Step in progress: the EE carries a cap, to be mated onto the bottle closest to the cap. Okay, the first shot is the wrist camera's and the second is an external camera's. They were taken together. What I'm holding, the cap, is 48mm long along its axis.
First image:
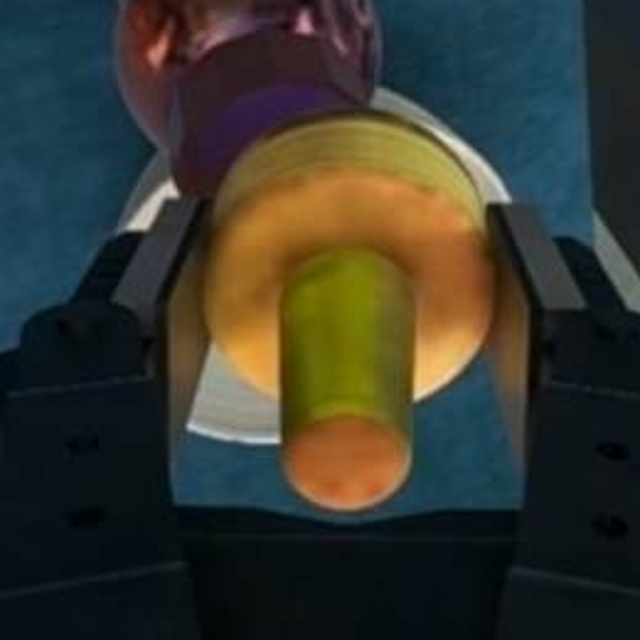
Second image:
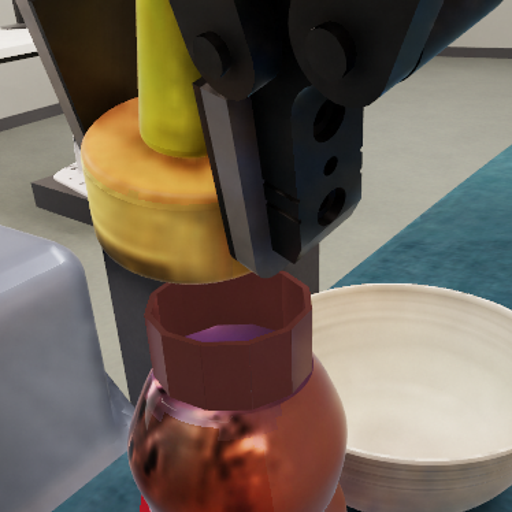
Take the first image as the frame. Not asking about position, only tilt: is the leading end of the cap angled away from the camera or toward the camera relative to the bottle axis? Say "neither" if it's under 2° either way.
Away

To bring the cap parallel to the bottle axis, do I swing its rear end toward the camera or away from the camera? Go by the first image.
Away

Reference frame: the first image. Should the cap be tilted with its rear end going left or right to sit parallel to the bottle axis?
Right

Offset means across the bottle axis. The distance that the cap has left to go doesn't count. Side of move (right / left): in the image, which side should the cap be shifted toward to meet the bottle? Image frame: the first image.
Left

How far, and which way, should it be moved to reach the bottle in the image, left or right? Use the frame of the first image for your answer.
8 mm left
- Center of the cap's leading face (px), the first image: [348, 221]
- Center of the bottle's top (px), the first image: [280, 166]
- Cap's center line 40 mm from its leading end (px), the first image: [346, 412]
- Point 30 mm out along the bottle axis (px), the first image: [316, 297]
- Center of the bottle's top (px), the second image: [228, 300]
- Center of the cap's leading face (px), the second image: [196, 221]
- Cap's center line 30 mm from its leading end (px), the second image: [188, 77]
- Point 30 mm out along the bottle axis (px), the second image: [217, 157]
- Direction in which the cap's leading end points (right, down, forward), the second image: [0.01, 0.69, 0.72]
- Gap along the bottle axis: 16 mm
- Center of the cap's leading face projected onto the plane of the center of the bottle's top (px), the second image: [202, 289]
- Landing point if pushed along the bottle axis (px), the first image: [327, 159]

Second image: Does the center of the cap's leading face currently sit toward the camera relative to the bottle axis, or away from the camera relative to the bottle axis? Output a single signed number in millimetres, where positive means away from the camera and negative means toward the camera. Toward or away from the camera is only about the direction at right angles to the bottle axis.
6

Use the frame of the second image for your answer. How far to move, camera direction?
6 mm toward the camera.

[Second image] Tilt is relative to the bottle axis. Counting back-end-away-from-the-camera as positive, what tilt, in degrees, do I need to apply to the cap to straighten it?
15 degrees
